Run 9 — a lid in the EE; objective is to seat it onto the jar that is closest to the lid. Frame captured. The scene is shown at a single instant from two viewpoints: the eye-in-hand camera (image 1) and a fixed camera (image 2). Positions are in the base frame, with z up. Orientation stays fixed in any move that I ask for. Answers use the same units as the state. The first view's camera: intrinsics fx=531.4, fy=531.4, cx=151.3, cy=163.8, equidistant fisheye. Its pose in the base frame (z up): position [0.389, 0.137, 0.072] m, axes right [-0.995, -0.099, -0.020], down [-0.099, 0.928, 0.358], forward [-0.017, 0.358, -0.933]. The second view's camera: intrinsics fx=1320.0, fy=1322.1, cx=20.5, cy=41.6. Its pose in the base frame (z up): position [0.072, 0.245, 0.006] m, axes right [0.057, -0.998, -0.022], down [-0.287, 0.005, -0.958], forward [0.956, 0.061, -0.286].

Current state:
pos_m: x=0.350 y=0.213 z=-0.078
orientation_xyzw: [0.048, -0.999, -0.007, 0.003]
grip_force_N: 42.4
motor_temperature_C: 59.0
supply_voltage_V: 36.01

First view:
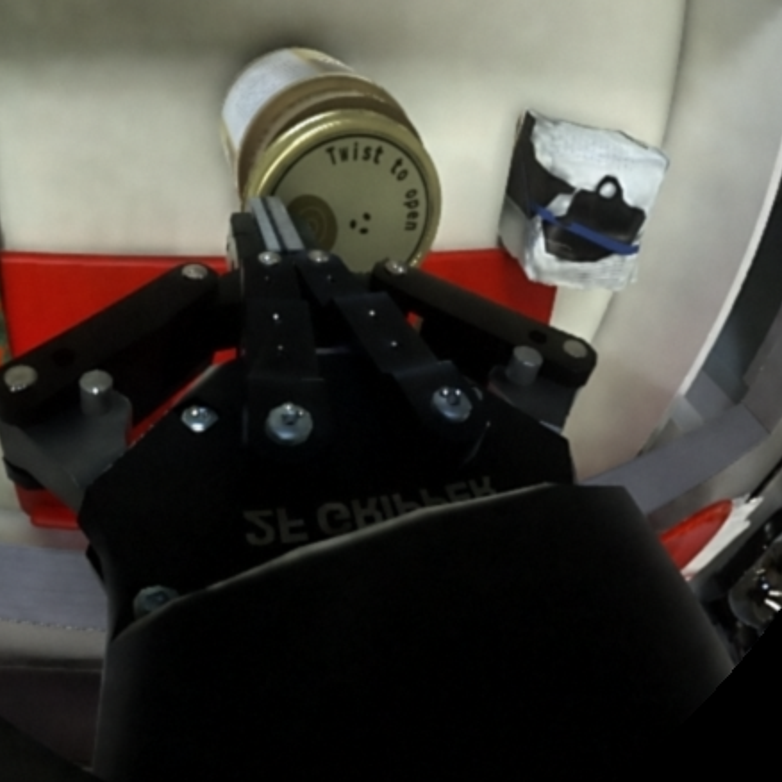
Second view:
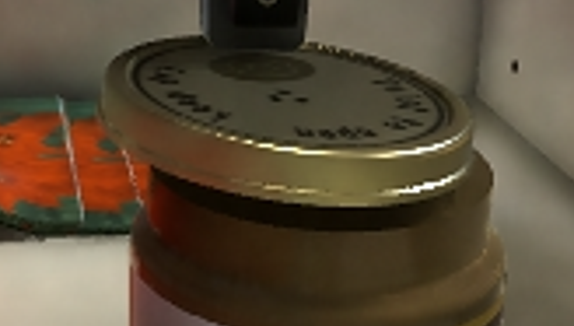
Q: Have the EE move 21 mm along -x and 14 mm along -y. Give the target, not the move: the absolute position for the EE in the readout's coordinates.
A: x=0.329 y=0.199 z=-0.078
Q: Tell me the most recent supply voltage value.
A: 36.01 V
